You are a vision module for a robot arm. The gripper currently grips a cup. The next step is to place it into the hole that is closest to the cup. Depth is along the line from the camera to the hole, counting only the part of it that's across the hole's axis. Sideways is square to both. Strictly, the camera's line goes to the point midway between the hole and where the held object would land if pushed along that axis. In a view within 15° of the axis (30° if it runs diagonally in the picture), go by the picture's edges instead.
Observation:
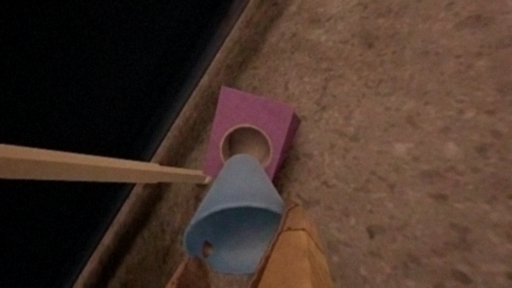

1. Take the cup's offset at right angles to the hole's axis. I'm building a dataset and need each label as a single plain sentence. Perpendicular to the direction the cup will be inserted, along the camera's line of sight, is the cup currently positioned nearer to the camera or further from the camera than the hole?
It is positioned further from the camera.

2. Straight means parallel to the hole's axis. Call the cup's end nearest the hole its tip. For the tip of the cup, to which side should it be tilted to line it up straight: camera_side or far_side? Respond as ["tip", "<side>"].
["tip", "far_side"]

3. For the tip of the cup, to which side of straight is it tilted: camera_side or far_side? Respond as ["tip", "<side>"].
["tip", "camera_side"]

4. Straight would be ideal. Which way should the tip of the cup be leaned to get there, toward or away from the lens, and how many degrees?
Away from the lens, 13°

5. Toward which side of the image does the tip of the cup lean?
Left

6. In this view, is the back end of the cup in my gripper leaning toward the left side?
No

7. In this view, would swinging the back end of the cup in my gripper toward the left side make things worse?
No
